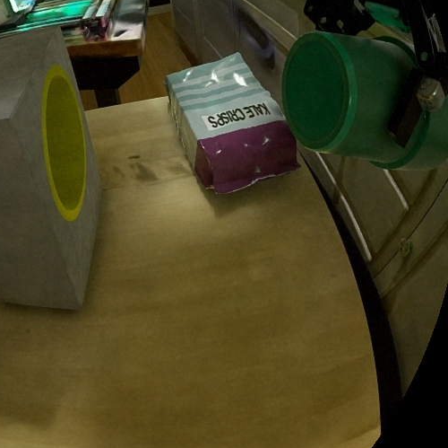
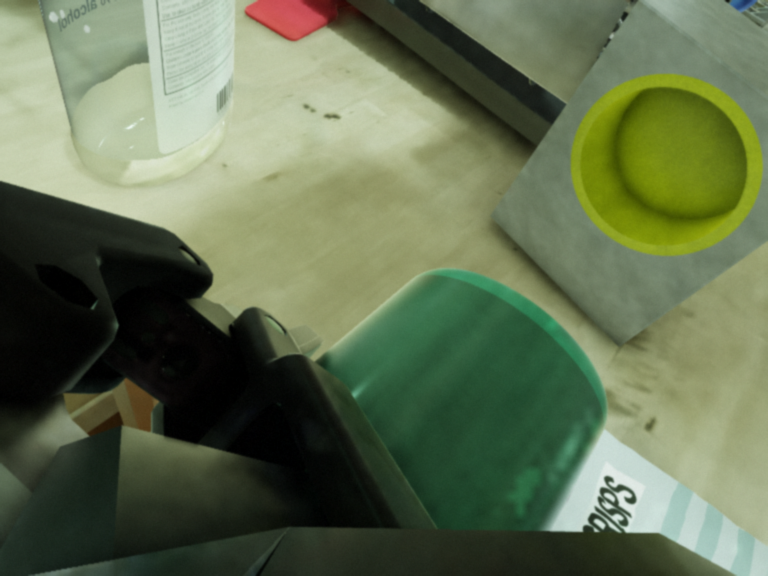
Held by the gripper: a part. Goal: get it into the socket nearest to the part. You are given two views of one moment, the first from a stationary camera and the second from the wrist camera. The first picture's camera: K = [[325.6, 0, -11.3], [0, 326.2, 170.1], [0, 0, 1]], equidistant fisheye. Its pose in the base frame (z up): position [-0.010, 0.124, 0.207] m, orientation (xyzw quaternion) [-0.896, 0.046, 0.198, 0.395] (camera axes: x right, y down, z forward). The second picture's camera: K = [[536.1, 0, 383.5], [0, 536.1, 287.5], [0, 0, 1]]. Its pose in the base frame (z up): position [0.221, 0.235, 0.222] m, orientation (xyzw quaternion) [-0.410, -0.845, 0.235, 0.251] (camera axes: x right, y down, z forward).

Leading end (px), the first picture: [311, 90]
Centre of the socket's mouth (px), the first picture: [68, 142]
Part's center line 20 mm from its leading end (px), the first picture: [333, 93]
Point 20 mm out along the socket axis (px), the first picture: [106, 139]
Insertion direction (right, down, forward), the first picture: [-0.87, 0.06, 0.49]
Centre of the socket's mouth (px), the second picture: [654, 170]
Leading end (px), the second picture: [500, 353]
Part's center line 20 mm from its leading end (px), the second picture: [457, 406]
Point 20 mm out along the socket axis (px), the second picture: [633, 184]
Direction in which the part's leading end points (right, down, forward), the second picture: [0.65, -0.64, 0.40]
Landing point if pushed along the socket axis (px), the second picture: [702, 191]
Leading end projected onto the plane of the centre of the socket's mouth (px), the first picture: [71, 111]

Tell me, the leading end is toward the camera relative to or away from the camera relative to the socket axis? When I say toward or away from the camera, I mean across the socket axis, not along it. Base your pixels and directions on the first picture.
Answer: Away

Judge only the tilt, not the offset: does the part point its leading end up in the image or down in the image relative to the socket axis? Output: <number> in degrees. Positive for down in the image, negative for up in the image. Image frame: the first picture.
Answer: -5

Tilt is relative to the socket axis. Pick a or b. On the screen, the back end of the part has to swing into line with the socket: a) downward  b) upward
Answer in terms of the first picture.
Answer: b

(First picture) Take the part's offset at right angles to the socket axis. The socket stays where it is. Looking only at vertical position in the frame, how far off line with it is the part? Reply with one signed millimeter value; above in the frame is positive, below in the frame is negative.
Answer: +16.8 mm

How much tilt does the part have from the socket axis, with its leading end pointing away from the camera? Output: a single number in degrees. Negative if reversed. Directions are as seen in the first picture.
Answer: -15

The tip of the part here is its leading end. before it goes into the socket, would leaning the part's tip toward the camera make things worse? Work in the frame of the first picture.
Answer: yes

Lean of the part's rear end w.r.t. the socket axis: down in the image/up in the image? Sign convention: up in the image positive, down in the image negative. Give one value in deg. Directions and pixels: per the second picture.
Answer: -15

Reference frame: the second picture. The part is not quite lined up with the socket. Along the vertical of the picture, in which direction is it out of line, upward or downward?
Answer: Downward

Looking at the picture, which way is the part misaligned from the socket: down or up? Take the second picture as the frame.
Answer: Down
